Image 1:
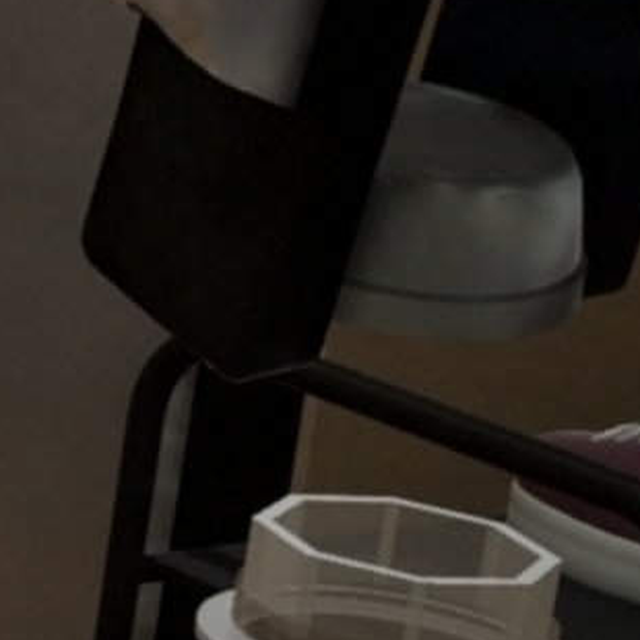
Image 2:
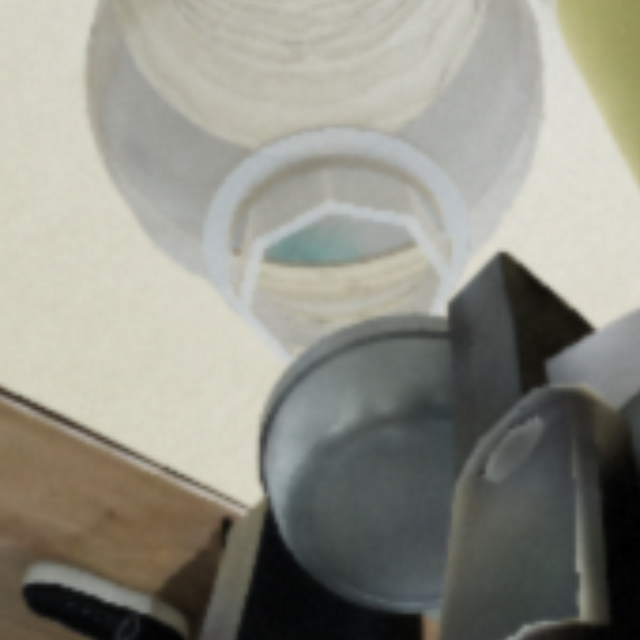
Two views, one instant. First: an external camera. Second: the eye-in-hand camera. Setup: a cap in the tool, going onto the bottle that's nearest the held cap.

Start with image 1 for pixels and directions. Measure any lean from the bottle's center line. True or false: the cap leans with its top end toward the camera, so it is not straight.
True
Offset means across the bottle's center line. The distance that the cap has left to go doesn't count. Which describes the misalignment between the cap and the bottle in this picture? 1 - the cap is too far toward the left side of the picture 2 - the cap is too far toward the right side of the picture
1
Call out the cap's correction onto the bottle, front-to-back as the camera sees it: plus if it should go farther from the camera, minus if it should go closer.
-3.3 mm
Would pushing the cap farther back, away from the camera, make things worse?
Yes
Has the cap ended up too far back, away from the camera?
Yes
